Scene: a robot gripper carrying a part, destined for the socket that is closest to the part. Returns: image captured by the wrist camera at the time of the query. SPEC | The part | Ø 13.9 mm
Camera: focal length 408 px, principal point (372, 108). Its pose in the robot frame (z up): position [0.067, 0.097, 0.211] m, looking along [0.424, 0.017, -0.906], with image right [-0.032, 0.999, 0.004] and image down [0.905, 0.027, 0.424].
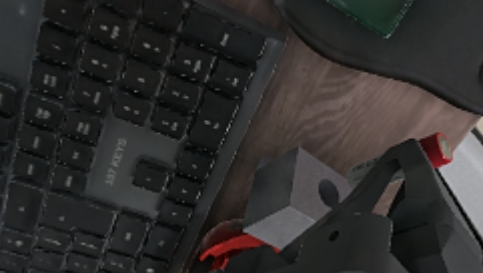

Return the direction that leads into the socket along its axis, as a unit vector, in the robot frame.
[0.62, -0.75, -0.21]

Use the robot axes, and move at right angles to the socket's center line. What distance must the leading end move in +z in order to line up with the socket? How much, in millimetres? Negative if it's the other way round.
-7

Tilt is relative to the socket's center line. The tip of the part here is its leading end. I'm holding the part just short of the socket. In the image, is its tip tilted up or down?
Up

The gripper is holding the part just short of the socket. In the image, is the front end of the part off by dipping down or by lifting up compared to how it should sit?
up

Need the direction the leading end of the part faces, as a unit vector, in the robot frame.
[0.56, -0.79, -0.26]

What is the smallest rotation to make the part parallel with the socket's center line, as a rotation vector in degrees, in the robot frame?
[-2, -2, 4]

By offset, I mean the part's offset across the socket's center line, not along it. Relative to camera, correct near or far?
Far

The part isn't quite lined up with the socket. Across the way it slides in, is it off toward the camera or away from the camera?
toward

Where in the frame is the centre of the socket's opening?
(329, 193)

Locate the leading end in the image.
(355, 181)

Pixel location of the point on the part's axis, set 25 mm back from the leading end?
(398, 164)

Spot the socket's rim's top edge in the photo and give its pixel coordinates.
(322, 179)

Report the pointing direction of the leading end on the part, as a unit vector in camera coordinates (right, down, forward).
[-0.81, 0.38, 0.46]

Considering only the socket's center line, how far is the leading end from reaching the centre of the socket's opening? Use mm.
23 mm

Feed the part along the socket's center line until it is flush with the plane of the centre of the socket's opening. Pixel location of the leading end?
(320, 198)

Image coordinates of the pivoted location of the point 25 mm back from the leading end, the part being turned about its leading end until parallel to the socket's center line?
(396, 160)

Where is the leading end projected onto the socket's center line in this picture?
(363, 176)
